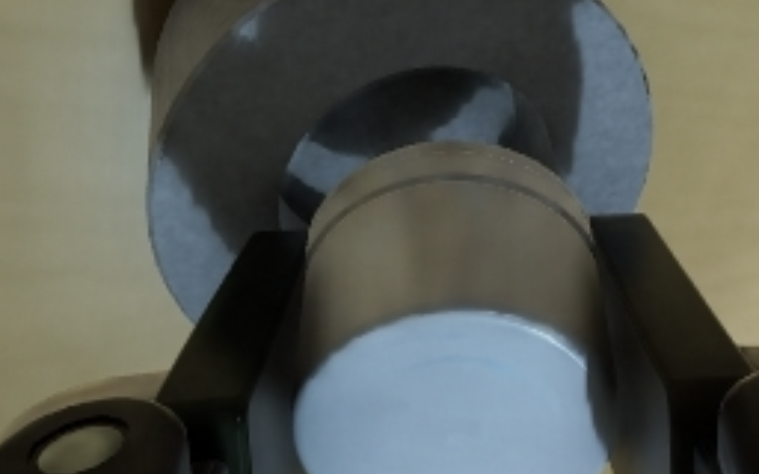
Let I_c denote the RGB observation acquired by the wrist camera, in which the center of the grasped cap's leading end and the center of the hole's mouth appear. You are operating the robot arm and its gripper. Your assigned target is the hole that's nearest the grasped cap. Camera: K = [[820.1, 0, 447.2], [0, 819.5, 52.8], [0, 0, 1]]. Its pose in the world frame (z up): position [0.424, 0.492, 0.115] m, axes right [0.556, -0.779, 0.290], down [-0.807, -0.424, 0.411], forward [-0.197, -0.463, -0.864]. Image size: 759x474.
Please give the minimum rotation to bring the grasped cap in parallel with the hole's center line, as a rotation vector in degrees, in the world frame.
[13, 9, 0]
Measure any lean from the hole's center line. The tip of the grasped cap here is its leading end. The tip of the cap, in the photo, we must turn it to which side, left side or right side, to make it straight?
left
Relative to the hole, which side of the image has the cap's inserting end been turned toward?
Right
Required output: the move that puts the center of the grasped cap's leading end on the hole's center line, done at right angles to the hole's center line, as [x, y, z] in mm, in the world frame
[0.4, -0.1, 0.0]
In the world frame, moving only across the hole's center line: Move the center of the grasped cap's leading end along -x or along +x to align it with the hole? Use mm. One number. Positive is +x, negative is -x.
0.4
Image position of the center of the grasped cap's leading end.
[450, 262]
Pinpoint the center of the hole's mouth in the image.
[422, 194]
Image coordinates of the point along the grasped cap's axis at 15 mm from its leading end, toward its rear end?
[454, 364]
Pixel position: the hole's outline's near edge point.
[370, 82]
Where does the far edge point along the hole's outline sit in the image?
[466, 288]
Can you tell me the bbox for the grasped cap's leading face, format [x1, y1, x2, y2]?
[305, 138, 595, 368]
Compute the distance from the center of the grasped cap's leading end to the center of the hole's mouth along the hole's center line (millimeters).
13.2
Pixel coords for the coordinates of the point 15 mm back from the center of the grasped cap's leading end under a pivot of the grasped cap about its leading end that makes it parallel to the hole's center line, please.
[495, 359]
